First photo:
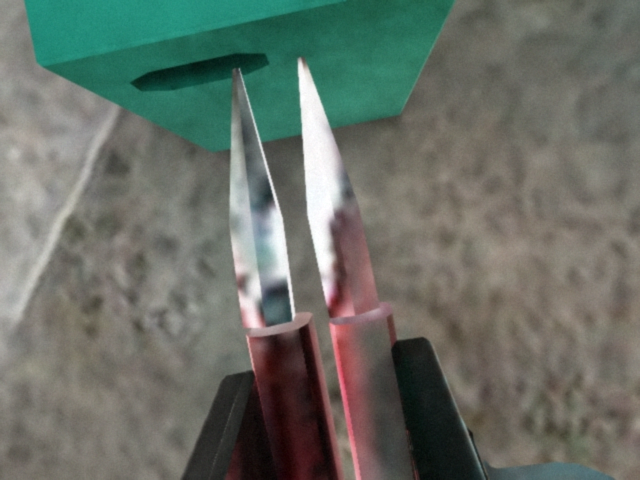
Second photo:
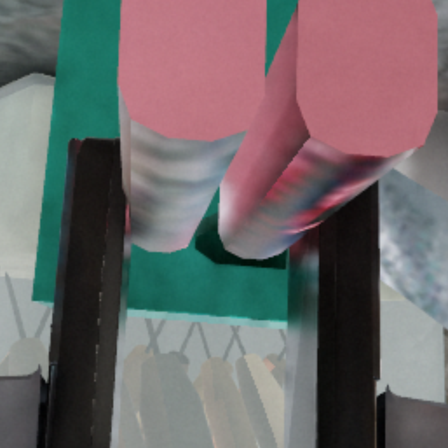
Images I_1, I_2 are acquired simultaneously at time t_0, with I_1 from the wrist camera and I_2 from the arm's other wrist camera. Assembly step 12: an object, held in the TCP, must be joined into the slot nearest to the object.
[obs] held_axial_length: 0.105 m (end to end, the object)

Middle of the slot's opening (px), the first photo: (200,73)
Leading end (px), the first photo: (267,62)
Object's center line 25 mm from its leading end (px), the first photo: (296,218)
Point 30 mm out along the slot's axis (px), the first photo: (236,256)
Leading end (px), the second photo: (196,236)
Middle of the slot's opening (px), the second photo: (254,239)
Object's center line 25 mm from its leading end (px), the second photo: (206,215)
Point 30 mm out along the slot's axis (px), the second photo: (279,217)
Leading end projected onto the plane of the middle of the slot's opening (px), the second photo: (196,236)
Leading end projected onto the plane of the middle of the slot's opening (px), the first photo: (267,58)
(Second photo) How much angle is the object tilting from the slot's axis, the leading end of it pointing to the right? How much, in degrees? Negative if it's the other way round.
0
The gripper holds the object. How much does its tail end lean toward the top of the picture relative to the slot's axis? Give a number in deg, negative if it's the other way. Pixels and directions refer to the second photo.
1
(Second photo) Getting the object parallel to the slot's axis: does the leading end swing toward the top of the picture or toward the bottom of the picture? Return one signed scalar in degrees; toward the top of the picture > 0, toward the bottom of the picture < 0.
1
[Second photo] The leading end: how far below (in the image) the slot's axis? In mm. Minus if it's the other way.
-0.5
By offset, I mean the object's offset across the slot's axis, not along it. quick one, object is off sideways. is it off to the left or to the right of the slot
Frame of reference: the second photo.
to the left
